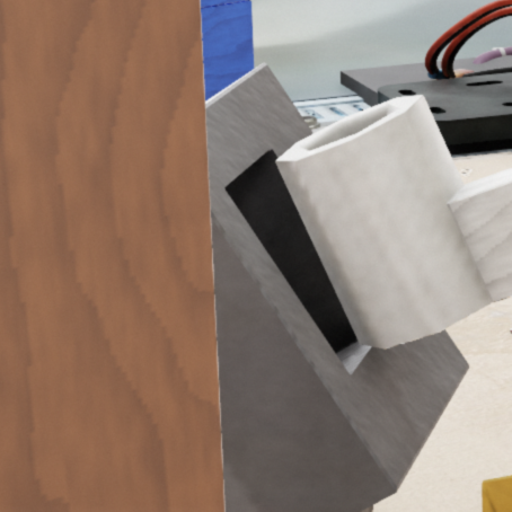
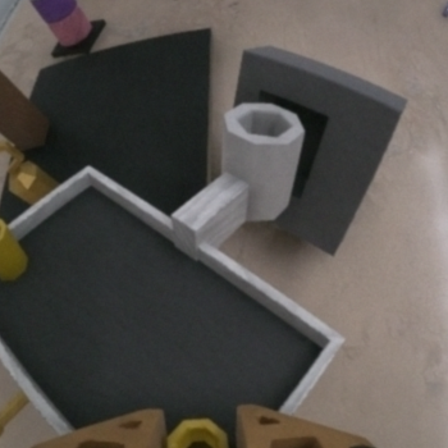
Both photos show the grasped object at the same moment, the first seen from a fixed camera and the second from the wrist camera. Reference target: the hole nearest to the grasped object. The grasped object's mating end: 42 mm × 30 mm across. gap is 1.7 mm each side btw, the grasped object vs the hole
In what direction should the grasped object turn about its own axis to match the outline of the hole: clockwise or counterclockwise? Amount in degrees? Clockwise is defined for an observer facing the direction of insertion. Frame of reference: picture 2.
1° clockwise
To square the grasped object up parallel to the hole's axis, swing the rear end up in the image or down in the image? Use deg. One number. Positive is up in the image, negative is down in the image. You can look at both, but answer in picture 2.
1
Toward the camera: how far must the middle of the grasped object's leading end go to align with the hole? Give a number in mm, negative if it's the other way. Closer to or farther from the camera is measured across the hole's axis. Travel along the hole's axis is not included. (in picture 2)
-0.5
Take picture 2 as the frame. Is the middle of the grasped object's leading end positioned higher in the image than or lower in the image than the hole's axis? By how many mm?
0.4 mm higher
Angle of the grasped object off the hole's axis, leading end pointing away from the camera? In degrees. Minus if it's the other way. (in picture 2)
-12
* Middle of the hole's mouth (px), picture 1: (309, 257)
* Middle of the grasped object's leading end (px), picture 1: (327, 243)
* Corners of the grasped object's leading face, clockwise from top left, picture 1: (271, 163), (298, 140), (381, 319), (357, 347)
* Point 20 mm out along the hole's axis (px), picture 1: (387, 210)
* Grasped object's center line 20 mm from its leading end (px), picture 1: (412, 213)
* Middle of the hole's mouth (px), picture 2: (281, 145)
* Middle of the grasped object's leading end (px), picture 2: (277, 147)
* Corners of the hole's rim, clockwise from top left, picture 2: (260, 89), (329, 116), (300, 199), (242, 171)
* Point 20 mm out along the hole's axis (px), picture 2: (262, 160)
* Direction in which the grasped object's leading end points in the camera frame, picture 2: [0.65, -0.64, 0.40]
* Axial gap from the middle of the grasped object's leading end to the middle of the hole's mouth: 5.2 mm
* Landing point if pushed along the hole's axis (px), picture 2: (282, 144)
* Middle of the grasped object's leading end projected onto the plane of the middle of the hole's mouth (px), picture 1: (307, 255)
